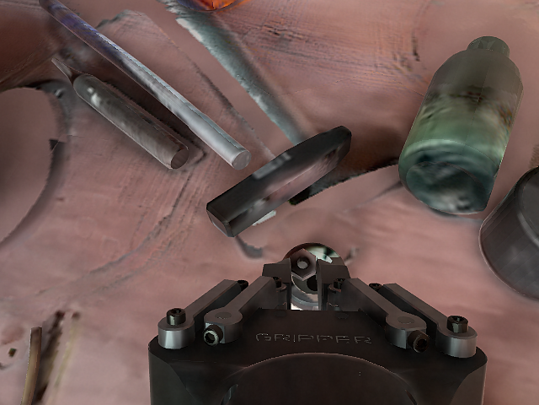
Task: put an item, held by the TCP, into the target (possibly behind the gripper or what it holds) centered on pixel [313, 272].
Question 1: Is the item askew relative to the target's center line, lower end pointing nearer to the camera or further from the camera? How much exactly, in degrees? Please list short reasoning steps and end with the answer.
If it were straight, the item would be seen about 23° from end-on
It's seen about 13° from end-on
Its rear end leans 23 - 13 = 10° nearer to the camera, so its lower end points further from the camera
=> further, 10°

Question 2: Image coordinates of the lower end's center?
[302, 266]

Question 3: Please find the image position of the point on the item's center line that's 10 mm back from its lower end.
[302, 262]

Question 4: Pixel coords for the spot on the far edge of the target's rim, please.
[315, 251]

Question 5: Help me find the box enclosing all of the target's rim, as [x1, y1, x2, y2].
[290, 251, 336, 294]

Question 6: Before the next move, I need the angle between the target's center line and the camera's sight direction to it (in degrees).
22°

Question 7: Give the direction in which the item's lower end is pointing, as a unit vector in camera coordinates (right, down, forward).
[0.04, 0.36, 0.93]

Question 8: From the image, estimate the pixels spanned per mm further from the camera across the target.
1.7

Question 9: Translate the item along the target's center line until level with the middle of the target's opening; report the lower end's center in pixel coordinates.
[301, 271]
